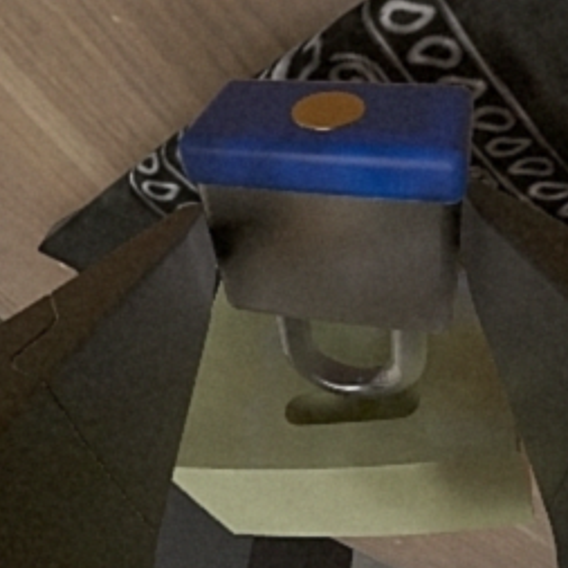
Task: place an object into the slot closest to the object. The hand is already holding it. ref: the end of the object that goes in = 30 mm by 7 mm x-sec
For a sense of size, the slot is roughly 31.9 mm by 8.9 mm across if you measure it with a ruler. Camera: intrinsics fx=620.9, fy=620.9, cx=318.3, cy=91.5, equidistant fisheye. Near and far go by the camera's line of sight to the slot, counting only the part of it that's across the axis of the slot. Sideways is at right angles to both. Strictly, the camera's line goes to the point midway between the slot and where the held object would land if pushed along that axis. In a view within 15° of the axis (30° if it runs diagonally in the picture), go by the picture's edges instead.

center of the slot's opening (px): (350, 406)
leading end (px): (356, 391)
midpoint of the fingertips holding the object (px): (342, 210)
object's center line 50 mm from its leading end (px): (339, 218)
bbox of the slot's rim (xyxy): [285, 385, 420, 425]
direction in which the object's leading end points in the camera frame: [0.10, 0.88, 0.46]
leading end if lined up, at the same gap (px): (343, 393)
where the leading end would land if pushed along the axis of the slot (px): (363, 404)
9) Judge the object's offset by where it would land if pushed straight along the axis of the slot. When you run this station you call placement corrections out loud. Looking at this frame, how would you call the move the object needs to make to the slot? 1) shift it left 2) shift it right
1
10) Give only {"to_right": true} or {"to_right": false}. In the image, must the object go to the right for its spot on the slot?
{"to_right": false}
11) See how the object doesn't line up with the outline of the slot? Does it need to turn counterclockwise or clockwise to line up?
counterclockwise
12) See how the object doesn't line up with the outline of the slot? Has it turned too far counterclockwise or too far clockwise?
clockwise
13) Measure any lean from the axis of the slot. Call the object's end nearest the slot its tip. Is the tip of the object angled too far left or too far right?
Too far left
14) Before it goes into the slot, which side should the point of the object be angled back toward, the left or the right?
It should be angled back toward the right.
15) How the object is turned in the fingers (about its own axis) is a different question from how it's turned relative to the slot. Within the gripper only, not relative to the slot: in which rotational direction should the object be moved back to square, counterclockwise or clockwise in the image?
Counterclockwise
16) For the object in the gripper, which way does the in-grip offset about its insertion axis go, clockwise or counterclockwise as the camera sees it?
clockwise
